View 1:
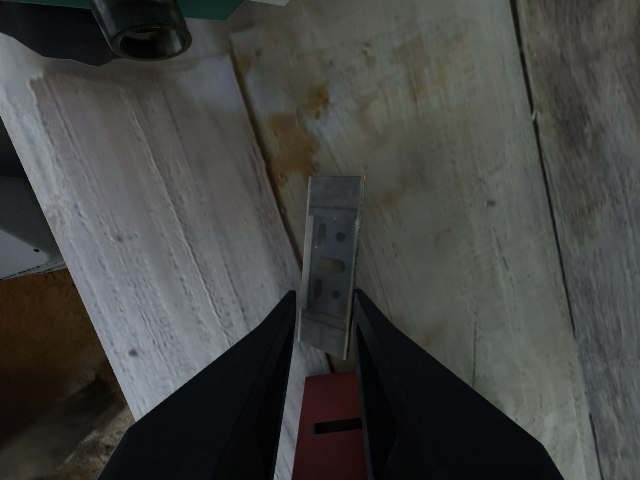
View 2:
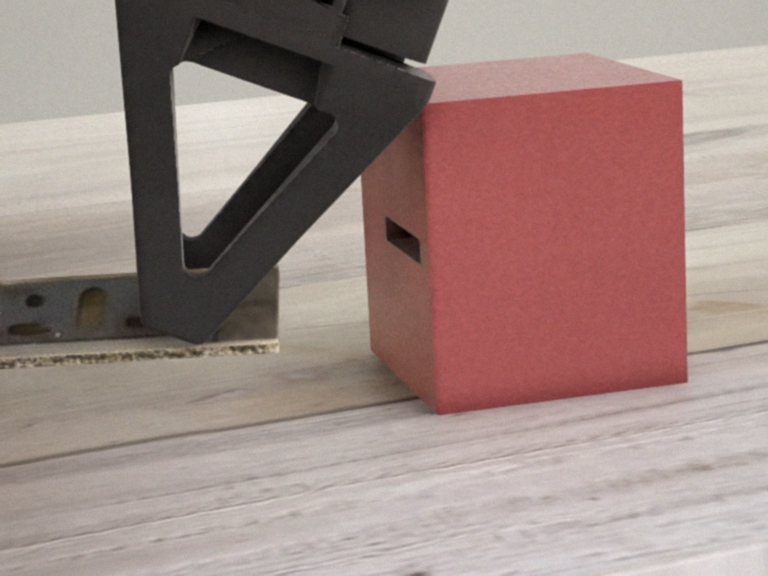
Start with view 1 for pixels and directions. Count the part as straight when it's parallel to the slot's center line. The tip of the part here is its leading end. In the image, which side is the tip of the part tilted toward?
Left

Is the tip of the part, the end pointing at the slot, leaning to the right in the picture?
No

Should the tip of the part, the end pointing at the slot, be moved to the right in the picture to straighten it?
Yes

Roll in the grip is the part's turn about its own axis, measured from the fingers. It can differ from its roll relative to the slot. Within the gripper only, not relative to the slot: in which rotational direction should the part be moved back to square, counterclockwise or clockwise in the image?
Counterclockwise

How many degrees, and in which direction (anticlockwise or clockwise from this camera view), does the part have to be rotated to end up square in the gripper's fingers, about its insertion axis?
29.1°, anticlockwise

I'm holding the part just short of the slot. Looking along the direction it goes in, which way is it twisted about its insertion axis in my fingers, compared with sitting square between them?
Clockwise

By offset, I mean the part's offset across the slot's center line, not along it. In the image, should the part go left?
No

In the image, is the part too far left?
Yes

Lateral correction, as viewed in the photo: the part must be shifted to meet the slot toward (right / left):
Right

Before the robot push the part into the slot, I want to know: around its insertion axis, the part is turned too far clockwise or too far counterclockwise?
Too far clockwise

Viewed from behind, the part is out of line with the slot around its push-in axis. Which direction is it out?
Clockwise

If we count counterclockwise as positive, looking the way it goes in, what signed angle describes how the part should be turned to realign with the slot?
27.7°

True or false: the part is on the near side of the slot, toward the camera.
False

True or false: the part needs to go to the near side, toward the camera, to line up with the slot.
True
